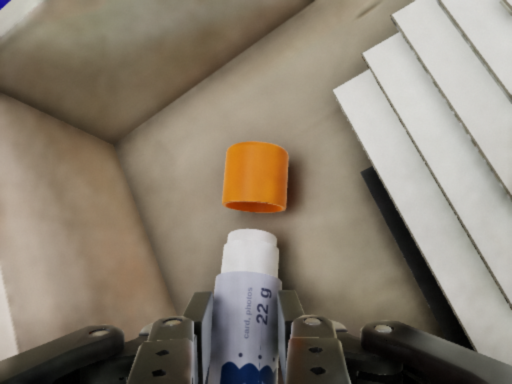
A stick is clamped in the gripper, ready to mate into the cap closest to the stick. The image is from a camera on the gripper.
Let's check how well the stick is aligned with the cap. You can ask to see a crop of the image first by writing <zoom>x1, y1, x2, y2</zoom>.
<zoom>140, 104, 420, 384</zoom>
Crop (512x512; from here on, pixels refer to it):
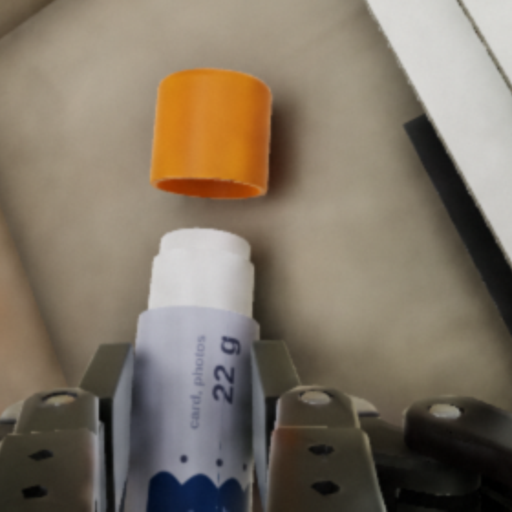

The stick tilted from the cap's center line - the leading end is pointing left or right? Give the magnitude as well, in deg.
Right, 1°

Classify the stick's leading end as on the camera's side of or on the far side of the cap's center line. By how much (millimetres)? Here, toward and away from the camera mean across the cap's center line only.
Unclear from this view: somewhere between 3.0 mm to the far side and 13.0 mm to the far side. A closer look or another angle would help.

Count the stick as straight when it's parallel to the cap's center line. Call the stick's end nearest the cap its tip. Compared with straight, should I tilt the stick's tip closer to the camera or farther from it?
Closer to the camera.

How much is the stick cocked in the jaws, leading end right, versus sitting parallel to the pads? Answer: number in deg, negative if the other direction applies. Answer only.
5
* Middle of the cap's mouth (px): (208, 188)
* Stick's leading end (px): (205, 245)
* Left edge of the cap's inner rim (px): (155, 185)
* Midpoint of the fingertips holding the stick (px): (192, 386)
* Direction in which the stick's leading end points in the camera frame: [0.07, -0.89, 0.45]
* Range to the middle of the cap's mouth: 17.4 cm
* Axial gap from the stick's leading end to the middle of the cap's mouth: 12.4 mm
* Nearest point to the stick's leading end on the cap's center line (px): (204, 242)
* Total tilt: 15°
